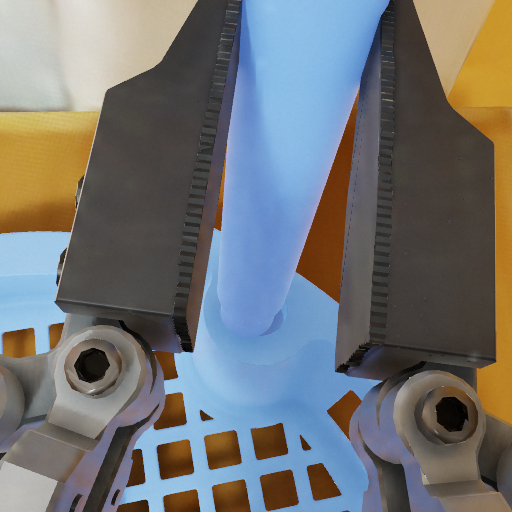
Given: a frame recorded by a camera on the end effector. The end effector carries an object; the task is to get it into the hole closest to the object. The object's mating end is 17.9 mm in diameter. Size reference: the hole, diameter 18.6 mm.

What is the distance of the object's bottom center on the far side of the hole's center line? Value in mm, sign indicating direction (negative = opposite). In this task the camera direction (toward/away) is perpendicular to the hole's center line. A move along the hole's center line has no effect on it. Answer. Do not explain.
-3.5

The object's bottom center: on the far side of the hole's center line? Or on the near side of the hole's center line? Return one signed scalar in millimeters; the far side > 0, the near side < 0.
-3.5

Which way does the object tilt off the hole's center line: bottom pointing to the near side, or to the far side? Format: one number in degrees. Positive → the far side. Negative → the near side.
-3.4

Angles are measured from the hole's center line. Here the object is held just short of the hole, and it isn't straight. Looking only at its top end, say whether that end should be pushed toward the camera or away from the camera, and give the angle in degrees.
Toward the camera, 3.4°

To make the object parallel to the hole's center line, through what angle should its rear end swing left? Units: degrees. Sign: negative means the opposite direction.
0.8
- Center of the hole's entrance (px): (260, 308)
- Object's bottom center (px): (247, 313)
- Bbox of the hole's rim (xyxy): [232, 283, 287, 335]
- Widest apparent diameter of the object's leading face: 54 px
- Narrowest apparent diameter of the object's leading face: 50 px
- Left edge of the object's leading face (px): (220, 307)
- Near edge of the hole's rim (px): (255, 335)
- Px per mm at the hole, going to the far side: 2.8
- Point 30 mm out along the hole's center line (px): (266, 278)
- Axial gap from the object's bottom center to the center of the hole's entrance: 3.6 mm
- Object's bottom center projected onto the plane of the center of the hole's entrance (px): (246, 316)
